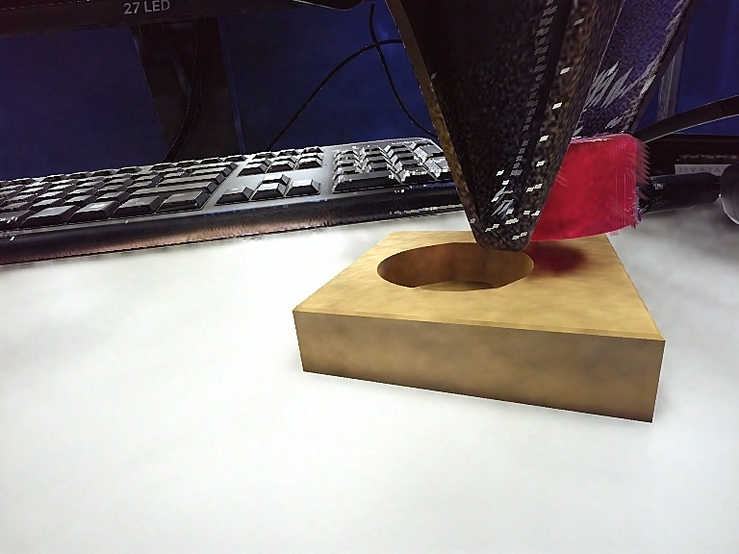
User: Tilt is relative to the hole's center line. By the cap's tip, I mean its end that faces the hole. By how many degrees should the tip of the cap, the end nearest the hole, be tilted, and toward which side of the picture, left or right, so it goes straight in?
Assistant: 4° to the left
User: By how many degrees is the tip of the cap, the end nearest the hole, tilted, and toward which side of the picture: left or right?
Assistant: 4° to the right
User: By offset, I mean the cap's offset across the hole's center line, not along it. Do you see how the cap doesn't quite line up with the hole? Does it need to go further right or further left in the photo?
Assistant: It needs to go further left.
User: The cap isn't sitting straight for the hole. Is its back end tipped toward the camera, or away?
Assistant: Away
